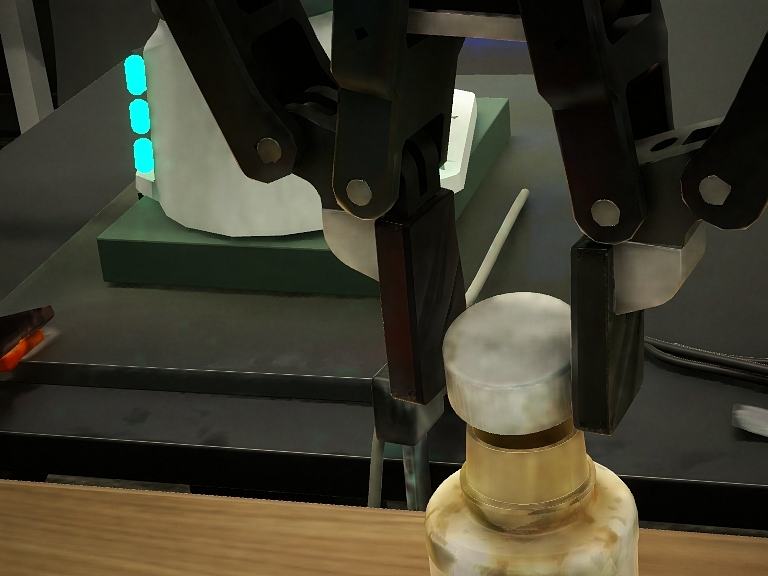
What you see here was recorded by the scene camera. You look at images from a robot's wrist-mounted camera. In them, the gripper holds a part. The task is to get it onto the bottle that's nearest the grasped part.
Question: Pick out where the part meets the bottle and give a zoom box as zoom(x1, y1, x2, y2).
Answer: zoom(440, 250, 650, 460)
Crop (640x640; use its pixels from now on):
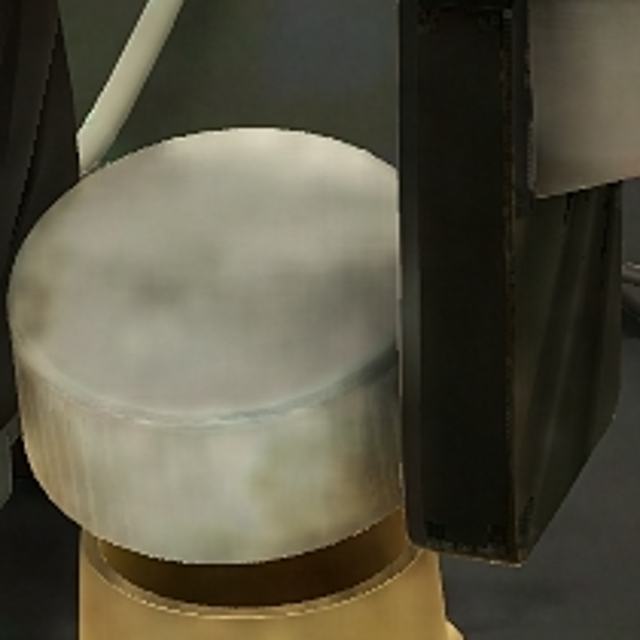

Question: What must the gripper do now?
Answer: Tilt the part's back end 4° to the right and 15° further from the camera, pivoting on its lower end. Move the part 1.8 mm further from the camera. Then slide it straight on.

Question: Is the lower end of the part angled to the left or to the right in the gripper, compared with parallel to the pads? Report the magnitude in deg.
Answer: 1° left

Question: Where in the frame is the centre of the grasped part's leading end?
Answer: [246, 407]

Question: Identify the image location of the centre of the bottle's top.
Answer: [255, 522]

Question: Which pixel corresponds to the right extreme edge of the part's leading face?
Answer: [471, 380]

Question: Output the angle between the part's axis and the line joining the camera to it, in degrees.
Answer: 47

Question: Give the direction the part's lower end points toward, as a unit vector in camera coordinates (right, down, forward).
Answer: [0.18, 0.76, 0.62]

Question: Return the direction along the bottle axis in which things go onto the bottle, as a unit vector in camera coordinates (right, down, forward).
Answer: [0.10, 0.90, 0.42]

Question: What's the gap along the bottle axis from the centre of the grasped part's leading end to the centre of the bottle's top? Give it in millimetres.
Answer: 9.2 mm

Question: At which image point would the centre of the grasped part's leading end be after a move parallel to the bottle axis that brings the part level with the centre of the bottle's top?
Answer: [255, 537]

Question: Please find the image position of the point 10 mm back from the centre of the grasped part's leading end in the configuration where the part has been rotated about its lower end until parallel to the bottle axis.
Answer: [236, 264]
